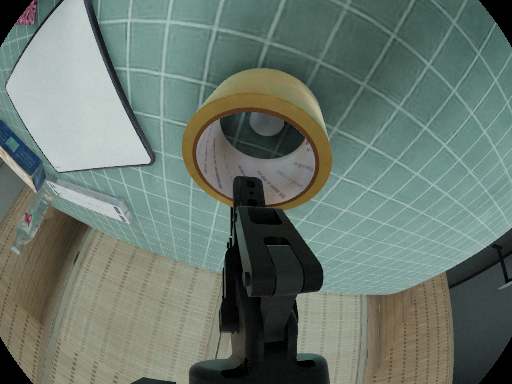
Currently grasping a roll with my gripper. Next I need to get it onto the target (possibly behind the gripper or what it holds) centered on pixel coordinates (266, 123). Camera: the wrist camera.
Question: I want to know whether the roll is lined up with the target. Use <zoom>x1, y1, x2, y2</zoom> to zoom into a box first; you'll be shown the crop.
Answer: <zoom>180, 20, 350, 190</zoom>
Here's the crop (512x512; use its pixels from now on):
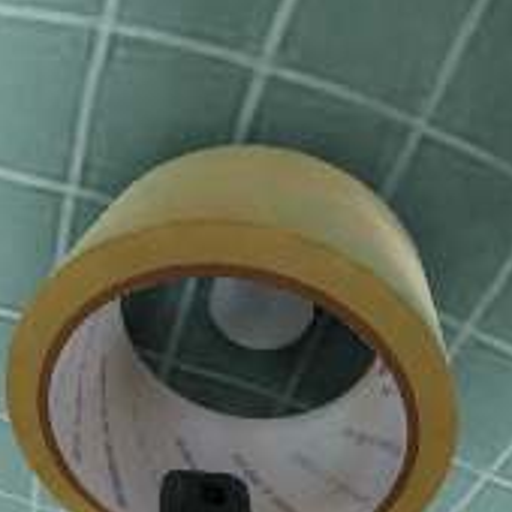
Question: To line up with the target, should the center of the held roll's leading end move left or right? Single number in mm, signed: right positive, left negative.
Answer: 2.0
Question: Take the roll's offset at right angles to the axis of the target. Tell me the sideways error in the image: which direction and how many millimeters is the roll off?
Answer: Left, 2.0 mm
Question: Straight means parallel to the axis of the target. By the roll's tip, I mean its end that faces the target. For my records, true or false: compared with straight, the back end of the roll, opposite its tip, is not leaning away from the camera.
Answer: True
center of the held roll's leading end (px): [251, 313]
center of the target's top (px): [259, 310]
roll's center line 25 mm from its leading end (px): [240, 363]
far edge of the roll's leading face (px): [223, 439]
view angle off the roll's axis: 30 degrees
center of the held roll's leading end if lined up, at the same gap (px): [259, 313]
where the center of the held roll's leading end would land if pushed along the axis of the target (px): [252, 310]
